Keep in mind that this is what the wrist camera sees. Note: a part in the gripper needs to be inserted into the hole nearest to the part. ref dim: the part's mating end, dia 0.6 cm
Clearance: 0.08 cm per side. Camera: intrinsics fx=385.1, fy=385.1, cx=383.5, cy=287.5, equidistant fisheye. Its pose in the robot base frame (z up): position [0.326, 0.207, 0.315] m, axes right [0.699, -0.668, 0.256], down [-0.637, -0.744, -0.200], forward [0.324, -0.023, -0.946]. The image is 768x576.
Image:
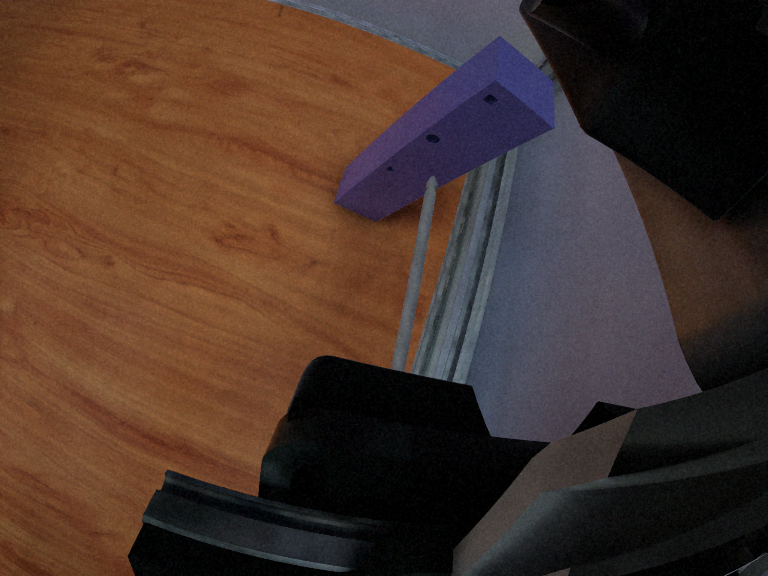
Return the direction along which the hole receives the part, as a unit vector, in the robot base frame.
[0.84, 0.54, 0.00]
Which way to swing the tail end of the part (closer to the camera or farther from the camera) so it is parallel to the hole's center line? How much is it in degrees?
8.8° farther
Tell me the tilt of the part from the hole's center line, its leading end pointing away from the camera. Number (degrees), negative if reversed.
+8.8
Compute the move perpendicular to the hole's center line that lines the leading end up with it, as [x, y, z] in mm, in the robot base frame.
[-3.6, 5.7, 7.2]
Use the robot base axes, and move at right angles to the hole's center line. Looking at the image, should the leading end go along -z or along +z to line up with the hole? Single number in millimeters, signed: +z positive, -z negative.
+7.2
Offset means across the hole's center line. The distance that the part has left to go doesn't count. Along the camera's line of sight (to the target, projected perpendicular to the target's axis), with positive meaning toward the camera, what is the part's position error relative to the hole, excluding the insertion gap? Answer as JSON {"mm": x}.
{"mm": -8.6}
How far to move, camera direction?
8.6 mm toward the camera.
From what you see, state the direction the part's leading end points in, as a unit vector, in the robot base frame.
[0.84, 0.52, -0.16]
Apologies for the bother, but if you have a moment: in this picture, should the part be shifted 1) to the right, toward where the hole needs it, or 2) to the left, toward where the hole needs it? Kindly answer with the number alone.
2
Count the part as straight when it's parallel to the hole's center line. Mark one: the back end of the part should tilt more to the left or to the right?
left
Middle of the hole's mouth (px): (432, 138)
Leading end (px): (433, 176)
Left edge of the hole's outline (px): (426, 137)
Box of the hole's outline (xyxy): [426, 134, 439, 143]
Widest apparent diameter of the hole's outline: 14 px
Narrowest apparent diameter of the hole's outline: 8 px
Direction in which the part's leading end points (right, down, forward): [0.20, -0.89, 0.41]
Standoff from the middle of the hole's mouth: 19.1 mm
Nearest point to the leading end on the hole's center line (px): (426, 166)
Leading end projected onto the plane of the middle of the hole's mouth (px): (439, 149)
